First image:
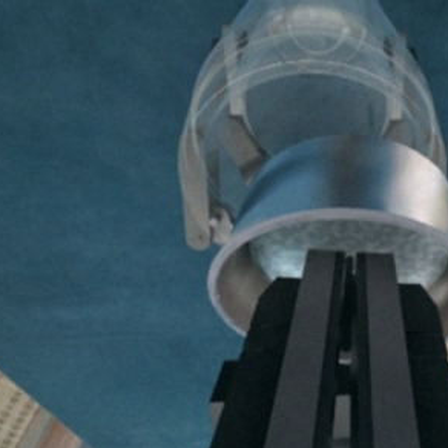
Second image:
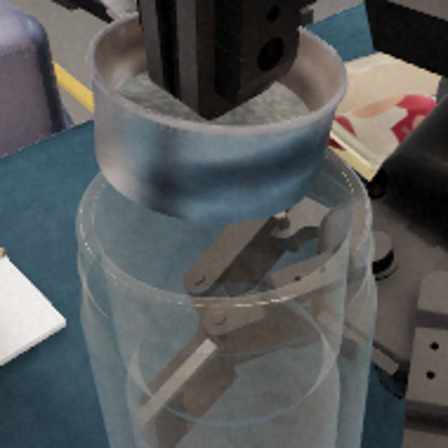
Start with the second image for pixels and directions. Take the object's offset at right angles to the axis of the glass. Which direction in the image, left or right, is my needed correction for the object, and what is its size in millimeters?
Right, 2.3 mm
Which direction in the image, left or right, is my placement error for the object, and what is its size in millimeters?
Left, 2.3 mm
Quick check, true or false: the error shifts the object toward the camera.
False
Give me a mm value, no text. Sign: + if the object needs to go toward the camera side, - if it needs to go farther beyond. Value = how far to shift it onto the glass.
7.7
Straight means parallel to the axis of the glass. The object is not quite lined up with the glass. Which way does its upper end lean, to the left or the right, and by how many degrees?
To the right, 8°
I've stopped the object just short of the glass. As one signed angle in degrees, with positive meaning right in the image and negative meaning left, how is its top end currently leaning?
8°
